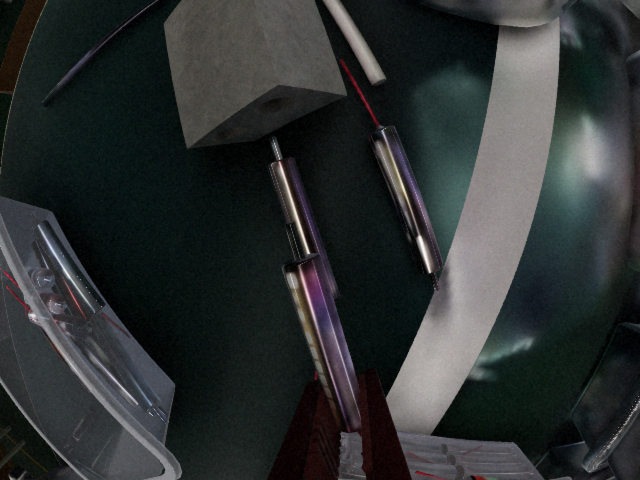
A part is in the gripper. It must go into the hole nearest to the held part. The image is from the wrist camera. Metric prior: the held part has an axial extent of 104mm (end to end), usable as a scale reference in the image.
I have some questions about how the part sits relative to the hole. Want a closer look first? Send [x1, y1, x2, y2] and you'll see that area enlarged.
[110, 0, 480, 370]
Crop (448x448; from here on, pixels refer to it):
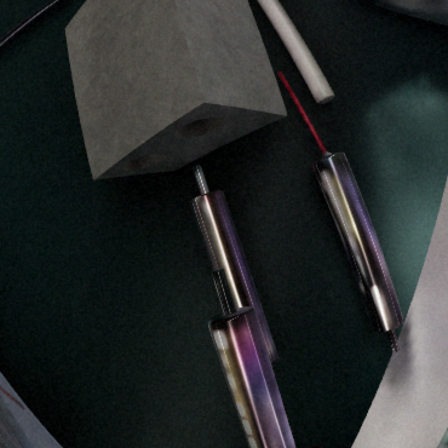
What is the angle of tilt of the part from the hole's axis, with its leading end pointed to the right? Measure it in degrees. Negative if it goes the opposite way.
-0.5
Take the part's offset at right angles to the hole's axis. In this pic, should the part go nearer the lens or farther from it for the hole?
Farther
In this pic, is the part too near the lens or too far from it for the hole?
Too near
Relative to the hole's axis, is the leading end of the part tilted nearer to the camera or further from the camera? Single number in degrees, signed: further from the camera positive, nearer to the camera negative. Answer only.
3.9
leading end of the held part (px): (217, 269)
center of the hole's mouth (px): (200, 128)
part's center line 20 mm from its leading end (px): (243, 352)
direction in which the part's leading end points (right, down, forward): [-0.28, -0.95, -0.10]
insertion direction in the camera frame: [-0.27, -0.95, -0.17]
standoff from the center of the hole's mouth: 33.6 mm
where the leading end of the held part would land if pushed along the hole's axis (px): (177, 129)
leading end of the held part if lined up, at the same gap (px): (238, 262)
